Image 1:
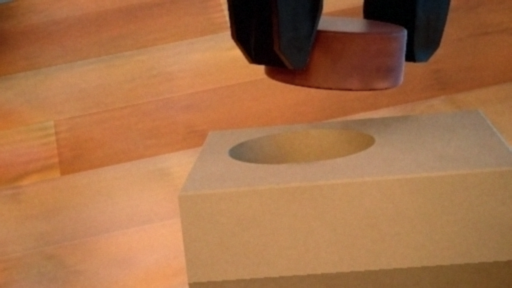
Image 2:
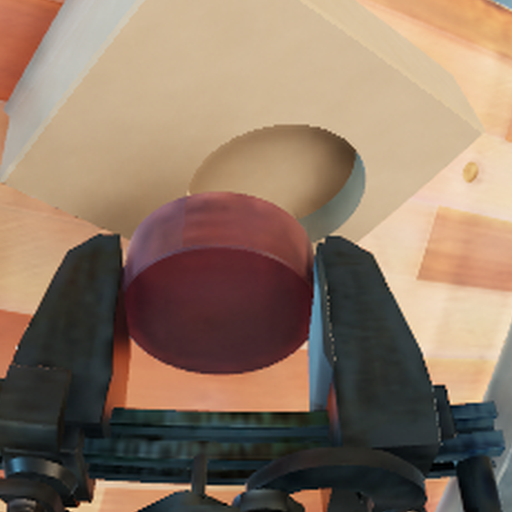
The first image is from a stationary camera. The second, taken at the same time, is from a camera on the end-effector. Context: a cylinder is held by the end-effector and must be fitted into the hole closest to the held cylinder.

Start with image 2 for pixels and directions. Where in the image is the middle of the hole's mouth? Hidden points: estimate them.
[277, 195]
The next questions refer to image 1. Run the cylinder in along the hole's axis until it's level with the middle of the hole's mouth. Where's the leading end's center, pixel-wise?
[337, 134]
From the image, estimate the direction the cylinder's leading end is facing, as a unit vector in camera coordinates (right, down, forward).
[-0.06, 0.97, 0.23]
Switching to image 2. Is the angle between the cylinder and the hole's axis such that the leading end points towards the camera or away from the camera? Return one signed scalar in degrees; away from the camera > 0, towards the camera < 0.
7
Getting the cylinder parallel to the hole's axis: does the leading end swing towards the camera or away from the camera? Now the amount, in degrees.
Towards, 7°
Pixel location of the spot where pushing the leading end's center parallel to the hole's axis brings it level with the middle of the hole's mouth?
[213, 207]
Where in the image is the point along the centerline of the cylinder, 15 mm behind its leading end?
[219, 312]
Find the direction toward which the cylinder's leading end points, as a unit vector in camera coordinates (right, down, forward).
[0.05, -0.53, 0.84]
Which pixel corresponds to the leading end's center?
[220, 261]
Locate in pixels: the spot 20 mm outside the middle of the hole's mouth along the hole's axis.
[292, 260]
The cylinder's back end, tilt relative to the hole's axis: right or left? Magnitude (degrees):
Left, 6°
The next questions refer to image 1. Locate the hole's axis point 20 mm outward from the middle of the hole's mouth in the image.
[295, 77]
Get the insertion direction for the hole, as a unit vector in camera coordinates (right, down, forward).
[0.10, 0.97, 0.22]
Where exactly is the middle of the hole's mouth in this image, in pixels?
[301, 145]
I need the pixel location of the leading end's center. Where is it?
[332, 79]
